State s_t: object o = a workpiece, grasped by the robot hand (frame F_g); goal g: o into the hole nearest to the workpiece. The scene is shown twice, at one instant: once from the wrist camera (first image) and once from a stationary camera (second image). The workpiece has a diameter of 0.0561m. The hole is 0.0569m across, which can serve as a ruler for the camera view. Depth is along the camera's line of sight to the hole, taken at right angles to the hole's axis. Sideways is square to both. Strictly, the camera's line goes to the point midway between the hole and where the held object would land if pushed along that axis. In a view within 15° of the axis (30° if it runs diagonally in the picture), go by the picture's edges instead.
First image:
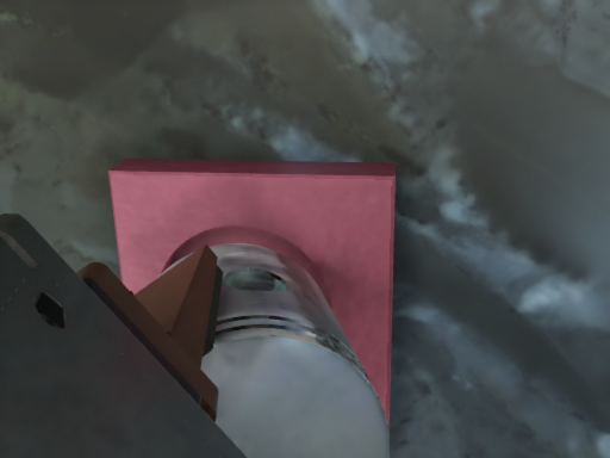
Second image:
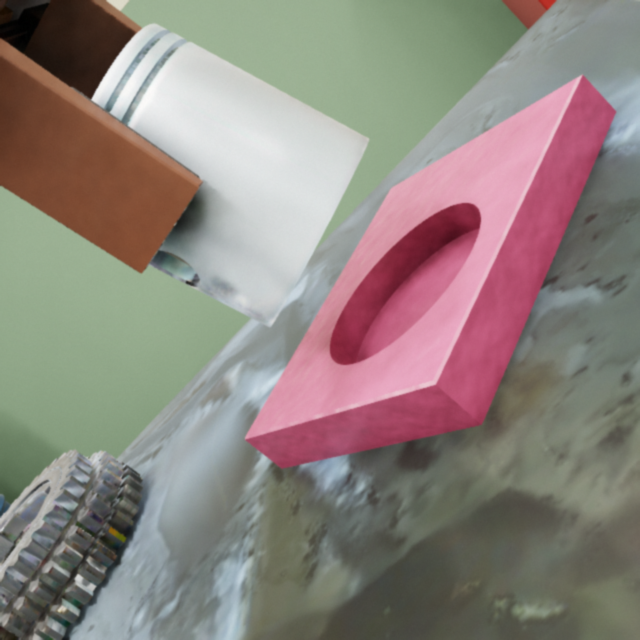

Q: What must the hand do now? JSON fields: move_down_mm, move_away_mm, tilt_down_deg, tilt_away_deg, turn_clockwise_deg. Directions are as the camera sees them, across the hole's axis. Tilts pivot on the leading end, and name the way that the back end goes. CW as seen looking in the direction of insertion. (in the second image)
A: {"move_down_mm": -5.4, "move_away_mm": -0.2, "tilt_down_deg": -14, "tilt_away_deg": -12, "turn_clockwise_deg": 0}
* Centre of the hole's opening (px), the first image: (243, 309)
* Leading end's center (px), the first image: (234, 338)
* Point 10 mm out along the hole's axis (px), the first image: (236, 323)
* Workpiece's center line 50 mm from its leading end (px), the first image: (251, 432)
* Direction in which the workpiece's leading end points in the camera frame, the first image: [-0.17, -0.27, 0.95]
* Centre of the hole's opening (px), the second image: (401, 282)
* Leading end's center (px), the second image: (318, 233)
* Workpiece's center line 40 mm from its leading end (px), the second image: (183, 162)
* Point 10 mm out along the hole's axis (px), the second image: (376, 258)
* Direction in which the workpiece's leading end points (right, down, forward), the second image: [0.88, 0.46, 0.08]
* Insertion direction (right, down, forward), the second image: [0.72, 0.62, 0.29]
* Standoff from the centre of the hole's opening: 26 mm
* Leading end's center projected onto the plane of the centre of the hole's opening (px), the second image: (388, 296)
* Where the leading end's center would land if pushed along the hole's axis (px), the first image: (252, 297)
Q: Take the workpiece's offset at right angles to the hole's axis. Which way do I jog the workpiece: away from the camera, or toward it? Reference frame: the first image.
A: away
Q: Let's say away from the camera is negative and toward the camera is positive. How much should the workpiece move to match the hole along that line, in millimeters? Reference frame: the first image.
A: -5 mm
